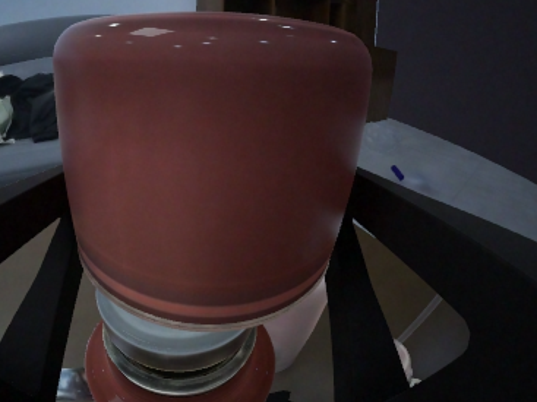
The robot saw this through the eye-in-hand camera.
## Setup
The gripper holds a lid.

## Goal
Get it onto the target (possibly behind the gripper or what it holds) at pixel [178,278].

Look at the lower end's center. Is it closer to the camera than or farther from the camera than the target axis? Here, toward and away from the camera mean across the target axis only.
Closer
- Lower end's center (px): (205, 226)
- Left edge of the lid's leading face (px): (84, 220)
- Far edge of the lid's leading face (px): (203, 170)
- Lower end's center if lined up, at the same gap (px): (178, 220)
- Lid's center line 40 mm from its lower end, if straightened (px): (212, 63)
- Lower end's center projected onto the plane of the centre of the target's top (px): (201, 284)
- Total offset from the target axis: 7 mm
